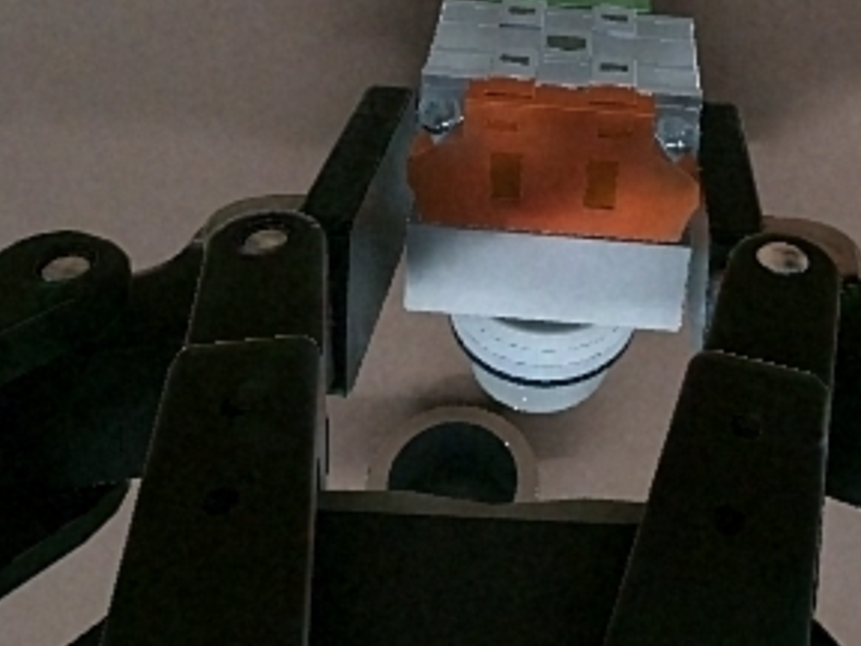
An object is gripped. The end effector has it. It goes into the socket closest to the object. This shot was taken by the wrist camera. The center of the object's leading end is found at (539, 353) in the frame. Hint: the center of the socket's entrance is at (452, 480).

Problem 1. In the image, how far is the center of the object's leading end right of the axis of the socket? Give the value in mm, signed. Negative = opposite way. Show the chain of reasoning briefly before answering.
Leading end at (539, 353), socket at (452, 480)
Gap along the axis ≈ 32.4 mm
Pushed straight in, it lands at (528, 502)
Its miss has a component of 77.0 px right
Scale that way ≈ 6.16 px/mm
Offset = 77.0 / 6.16 = 12.5 mm
Answer: 12.5
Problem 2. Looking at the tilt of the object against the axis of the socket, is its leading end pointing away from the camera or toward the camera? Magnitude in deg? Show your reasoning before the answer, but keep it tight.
Leading end at (539, 353)
50 mm back along its center line: (563, 73)
If it were straight, that would be at (559, 75)
The difference has a component of 1.3 px away from the camera
At about 4.47 px/mm, that's 1.3 / 4.47 = 0.3 mm
Its back end leans asin(0.3 / 50) = 0° that way
Answer: 0°
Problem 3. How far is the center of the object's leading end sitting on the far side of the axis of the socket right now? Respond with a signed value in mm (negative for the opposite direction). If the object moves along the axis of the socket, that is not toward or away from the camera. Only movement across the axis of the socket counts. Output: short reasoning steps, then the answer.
Leading end at (539, 353), socket at (452, 480)
Gap along the axis ≈ 32.4 mm
Pushed straight in, it lands at (528, 502)
Its miss has a component of 21.6 px toward the camera
Scale that way ≈ 5.9 px/mm
Offset = 21.6 / 5.9 = 3.7 mm
Answer: -3.7
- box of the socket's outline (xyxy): [387, 422, 518, 545]
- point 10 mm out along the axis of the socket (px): (454, 436)
